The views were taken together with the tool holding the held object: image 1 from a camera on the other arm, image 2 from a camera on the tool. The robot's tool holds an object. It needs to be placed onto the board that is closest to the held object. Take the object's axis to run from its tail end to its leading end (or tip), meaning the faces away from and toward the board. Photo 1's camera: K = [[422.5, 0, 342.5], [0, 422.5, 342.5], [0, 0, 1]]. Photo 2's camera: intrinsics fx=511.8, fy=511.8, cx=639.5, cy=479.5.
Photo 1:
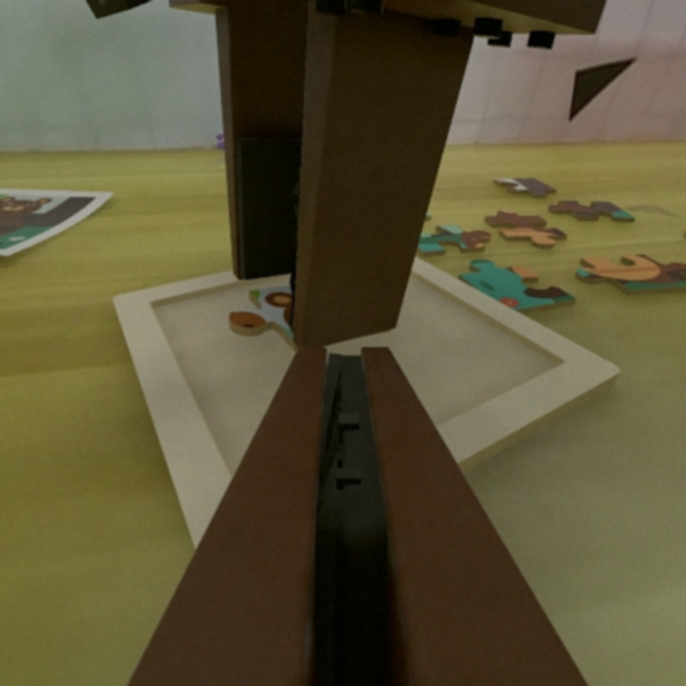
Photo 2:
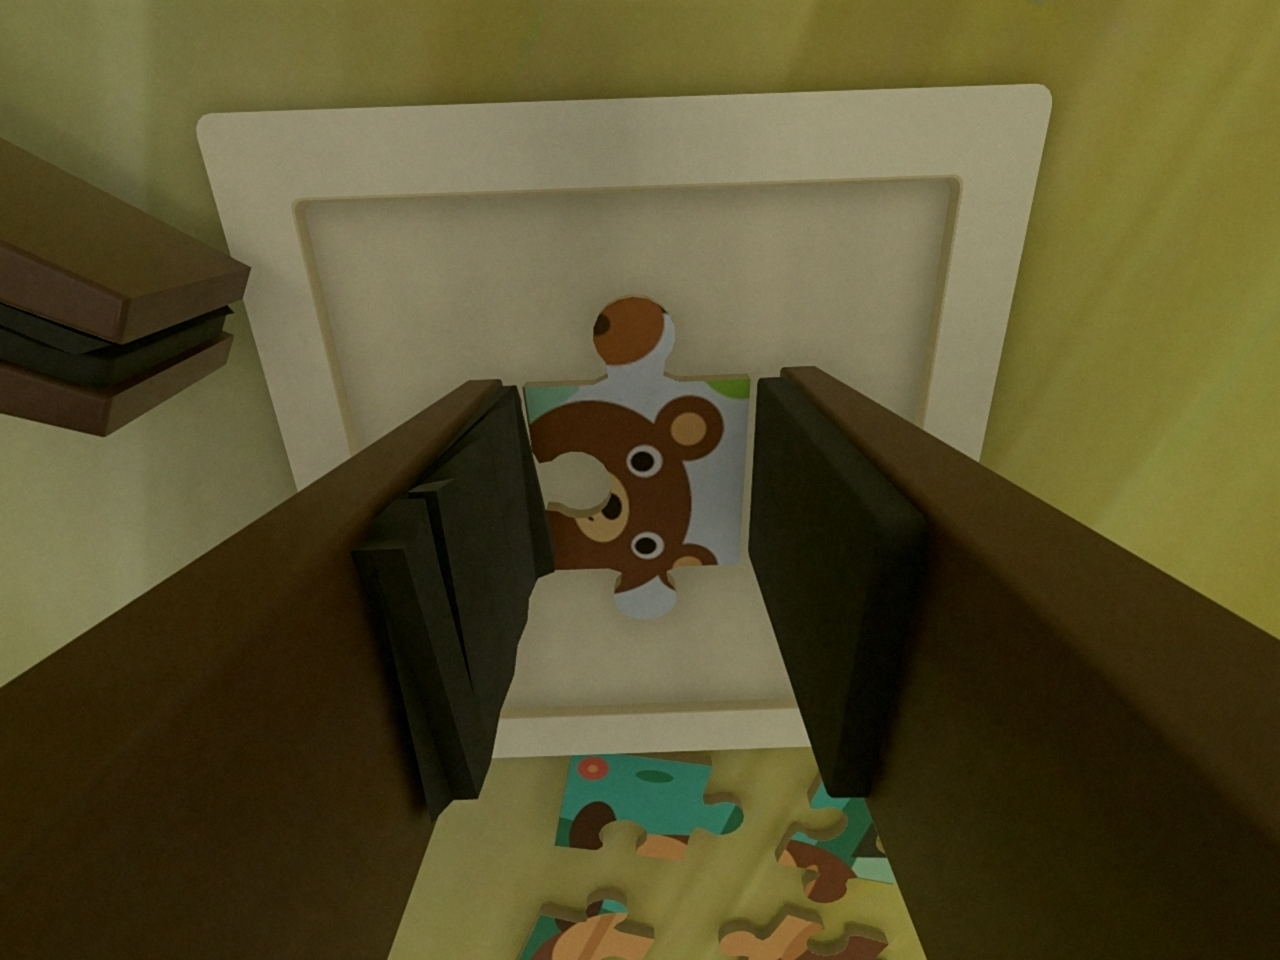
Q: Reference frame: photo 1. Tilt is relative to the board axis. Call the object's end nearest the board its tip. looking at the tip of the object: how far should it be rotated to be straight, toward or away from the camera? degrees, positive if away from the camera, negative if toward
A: +3°
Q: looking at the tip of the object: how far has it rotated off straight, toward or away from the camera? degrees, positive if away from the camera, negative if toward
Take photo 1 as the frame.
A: -3°
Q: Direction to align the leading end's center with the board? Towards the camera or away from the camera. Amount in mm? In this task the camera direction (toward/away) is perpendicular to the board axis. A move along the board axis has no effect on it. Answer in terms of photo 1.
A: 2.8 mm away
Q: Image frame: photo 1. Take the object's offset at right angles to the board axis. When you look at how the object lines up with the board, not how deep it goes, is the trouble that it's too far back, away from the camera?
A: No
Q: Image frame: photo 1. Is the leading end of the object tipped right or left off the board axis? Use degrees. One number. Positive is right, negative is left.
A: -7
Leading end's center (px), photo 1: (318, 314)
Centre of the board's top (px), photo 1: (338, 335)
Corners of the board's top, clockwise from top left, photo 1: (150, 308), (375, 254), (565, 368), (251, 525)
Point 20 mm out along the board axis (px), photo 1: (338, 273)
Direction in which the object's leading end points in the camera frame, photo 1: [-0.13, 0.84, 0.52]
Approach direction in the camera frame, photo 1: [-0.01, 0.82, 0.57]
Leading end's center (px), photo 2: (640, 475)
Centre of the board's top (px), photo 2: (638, 493)
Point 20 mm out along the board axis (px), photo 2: (640, 551)
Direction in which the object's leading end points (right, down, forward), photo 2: [0.00, -0.46, 0.89]
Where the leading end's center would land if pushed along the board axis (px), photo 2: (639, 457)
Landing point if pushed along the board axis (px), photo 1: (318, 341)
